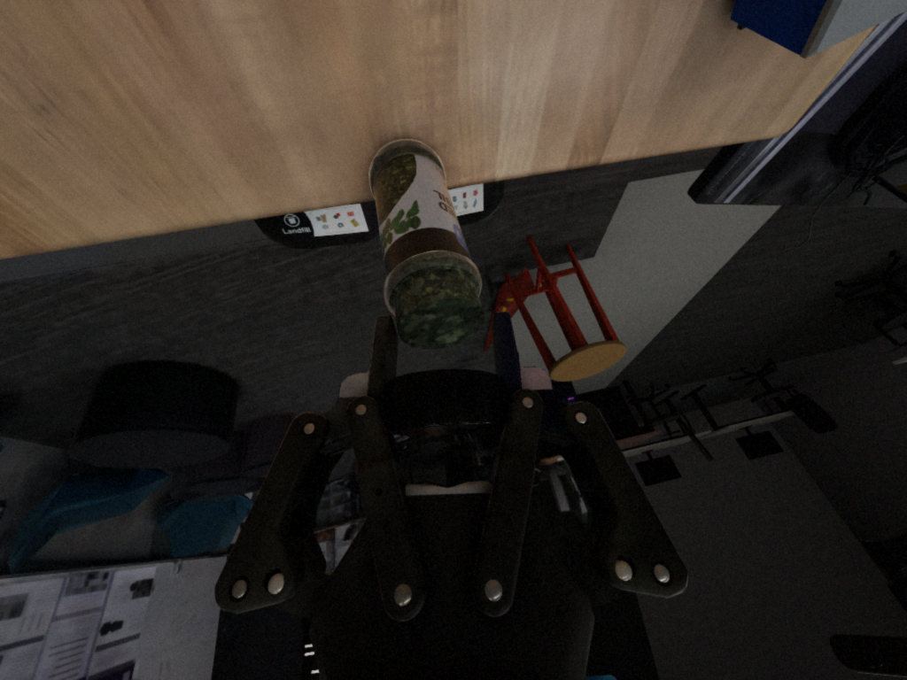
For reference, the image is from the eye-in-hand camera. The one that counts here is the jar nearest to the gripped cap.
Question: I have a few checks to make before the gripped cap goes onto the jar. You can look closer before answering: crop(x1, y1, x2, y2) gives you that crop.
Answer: crop(320, 240, 560, 480)
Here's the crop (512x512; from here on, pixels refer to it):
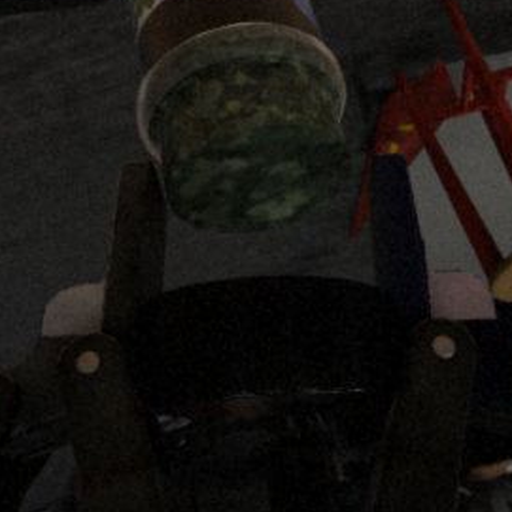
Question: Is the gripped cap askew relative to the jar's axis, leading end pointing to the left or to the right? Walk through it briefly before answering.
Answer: Leading end at [267, 307]
10 mm back along its center line: [268, 357]
If it were straight, that would be at [277, 353]
The difference has a component of 8.9 px to the left
At about 5.12 px/mm, that's 8.9 / 5.12 = 1.7 mm
Its rear end leans asin(1.7 / 10) = 10° that way, so its leading end points to the right
Final answer: Right
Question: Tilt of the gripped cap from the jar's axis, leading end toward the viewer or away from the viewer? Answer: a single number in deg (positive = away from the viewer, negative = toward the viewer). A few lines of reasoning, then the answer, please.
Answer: Leading end at [267, 307]
10 mm back along its center line: [268, 357]
If it were straight, that would be at [277, 353]
The difference has a component of 2.9 px away from the viewer
At about 1.68 px/mm, that's 2.9 / 1.68 = 1.7 mm
Its rear end leans asin(1.7 / 10) = 10° that way, so its leading end points toward the viewer
Final answer: -10
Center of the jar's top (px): [260, 184]
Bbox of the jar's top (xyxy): [166, 125, 351, 232]
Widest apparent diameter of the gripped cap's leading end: 249 px
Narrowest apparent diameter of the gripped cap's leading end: 55 px
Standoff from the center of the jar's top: 28.1 mm
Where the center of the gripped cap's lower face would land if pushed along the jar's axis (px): [242, 192]
